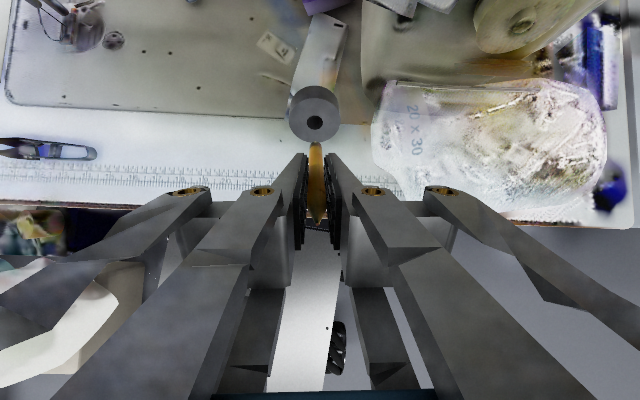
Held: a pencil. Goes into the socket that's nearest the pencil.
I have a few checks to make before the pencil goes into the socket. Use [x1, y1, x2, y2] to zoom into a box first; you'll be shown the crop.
[260, 80, 370, 190]
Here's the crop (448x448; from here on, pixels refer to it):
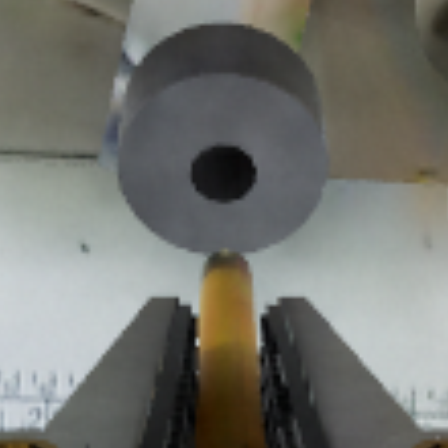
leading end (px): (226, 274)
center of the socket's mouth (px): (223, 174)
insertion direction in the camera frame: [-0.02, -0.83, 0.56]
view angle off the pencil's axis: 16°
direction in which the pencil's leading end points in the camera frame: [-0.03, -0.50, 0.87]
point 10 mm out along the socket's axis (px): (223, 201)
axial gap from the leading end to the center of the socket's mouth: 23.8 mm
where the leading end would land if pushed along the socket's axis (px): (225, 206)

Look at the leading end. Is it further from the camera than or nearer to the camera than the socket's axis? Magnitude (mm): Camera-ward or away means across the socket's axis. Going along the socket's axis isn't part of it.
9.1 mm further

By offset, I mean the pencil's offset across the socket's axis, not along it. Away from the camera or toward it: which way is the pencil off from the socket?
away

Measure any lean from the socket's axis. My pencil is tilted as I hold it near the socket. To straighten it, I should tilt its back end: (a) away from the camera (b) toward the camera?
a

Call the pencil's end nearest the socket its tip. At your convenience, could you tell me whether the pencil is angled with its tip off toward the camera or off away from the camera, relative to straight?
Away
